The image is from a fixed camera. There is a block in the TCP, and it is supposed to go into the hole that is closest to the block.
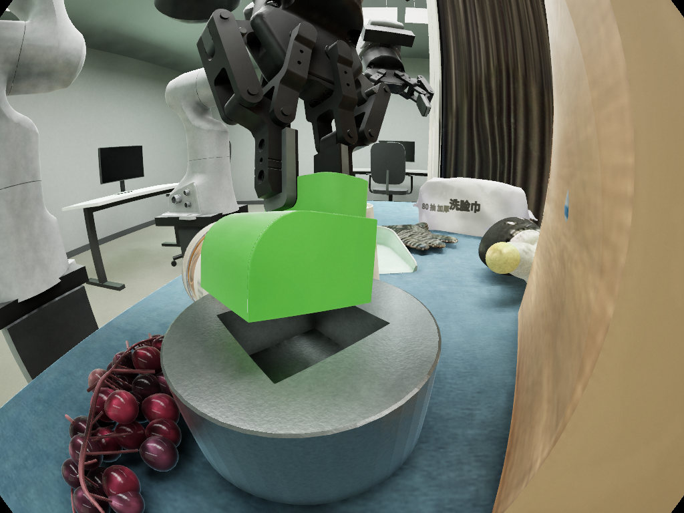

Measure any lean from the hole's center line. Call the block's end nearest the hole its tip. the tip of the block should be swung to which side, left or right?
right
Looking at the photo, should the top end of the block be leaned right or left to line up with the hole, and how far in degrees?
Left, 7°
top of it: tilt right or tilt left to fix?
left
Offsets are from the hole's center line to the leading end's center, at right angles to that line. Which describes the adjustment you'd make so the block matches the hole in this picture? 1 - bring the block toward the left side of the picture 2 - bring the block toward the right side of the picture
2
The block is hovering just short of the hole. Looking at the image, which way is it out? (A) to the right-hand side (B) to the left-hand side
B
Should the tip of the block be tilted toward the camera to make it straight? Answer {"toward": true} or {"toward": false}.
{"toward": false}
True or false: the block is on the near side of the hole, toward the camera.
False
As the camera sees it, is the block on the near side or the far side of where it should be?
the far side
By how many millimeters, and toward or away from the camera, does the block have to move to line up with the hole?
4.1 mm toward the camera.
